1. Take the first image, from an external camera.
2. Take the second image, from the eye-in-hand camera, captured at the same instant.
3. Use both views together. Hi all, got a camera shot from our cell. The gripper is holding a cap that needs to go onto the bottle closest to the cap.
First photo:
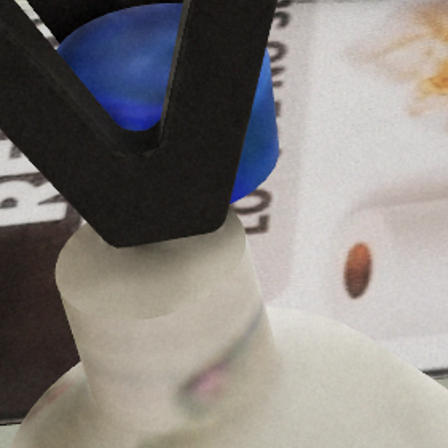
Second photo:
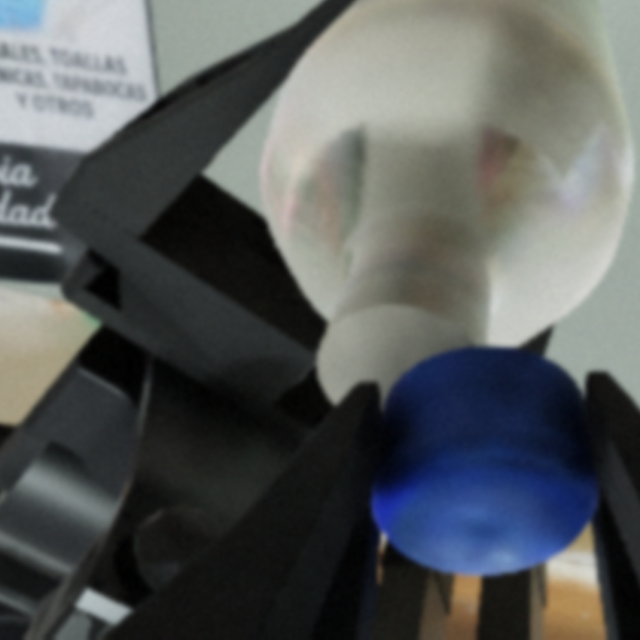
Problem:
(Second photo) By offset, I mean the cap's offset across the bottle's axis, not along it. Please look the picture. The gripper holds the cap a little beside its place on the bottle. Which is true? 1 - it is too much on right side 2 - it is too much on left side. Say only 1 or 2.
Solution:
1
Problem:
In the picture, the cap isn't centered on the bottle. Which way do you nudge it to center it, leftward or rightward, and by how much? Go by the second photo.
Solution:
Leftward, 12.9 mm
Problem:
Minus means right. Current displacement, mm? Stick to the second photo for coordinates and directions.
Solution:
-12.9 mm
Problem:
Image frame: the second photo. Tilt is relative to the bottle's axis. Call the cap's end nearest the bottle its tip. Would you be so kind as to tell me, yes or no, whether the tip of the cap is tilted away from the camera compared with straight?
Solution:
No
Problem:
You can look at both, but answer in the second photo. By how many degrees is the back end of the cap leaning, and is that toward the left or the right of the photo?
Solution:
6.3°, toward the right.
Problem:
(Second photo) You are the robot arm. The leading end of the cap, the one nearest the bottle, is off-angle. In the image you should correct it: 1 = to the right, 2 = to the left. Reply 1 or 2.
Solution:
1
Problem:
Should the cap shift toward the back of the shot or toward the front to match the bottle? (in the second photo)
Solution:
Toward the front
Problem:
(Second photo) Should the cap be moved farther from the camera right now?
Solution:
No
